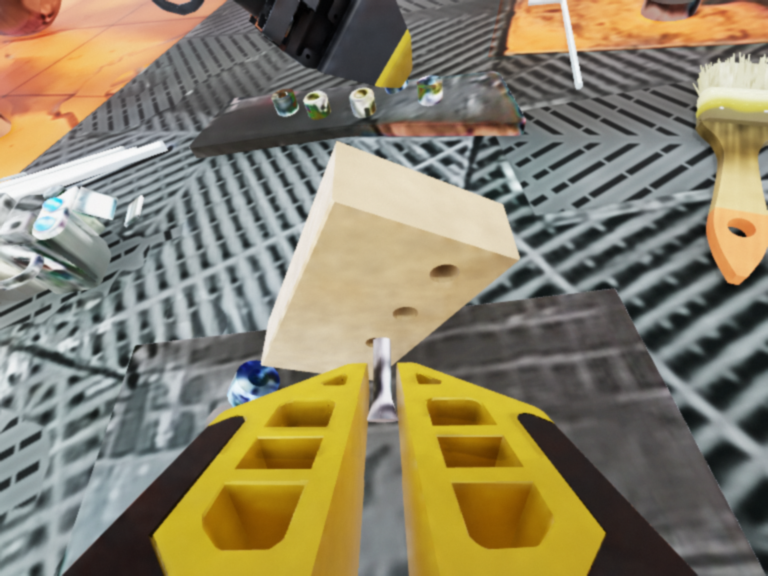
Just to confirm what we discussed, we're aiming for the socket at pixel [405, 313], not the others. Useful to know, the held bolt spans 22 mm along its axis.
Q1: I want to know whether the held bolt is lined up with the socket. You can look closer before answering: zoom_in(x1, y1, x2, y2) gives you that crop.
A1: zoom_in(260, 260, 450, 450)
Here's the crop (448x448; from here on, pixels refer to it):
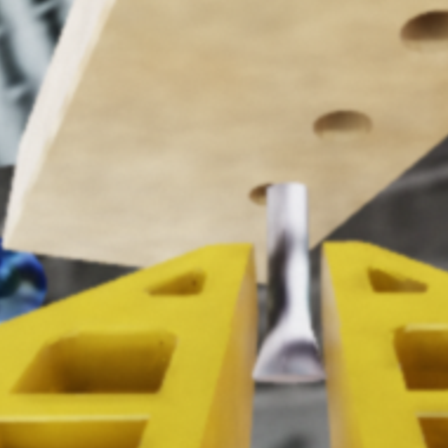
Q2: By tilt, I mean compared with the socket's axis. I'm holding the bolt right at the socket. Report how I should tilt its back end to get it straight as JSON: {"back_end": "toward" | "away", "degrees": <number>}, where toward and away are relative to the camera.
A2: {"back_end": "toward", "degrees": 8}
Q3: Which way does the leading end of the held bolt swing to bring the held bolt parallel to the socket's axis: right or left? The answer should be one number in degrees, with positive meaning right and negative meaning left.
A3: -1
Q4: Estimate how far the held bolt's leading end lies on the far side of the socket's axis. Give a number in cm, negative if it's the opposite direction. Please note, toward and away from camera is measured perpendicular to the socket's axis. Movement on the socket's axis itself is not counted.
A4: +0.17
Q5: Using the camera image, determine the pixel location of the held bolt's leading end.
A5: x=287, y=189
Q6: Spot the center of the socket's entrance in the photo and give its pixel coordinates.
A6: x=342, y=126
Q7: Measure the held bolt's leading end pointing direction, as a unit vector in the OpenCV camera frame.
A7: [-0.01, -0.89, 0.45]
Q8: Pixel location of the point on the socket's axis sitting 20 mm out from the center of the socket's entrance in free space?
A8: x=353, y=279
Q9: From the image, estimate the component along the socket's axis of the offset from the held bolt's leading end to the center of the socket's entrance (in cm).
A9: 0.76 cm
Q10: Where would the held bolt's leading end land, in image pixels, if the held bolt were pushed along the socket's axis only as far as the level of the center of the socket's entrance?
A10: x=285, y=135
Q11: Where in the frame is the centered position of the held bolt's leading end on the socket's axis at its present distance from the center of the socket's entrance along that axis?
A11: x=346, y=180
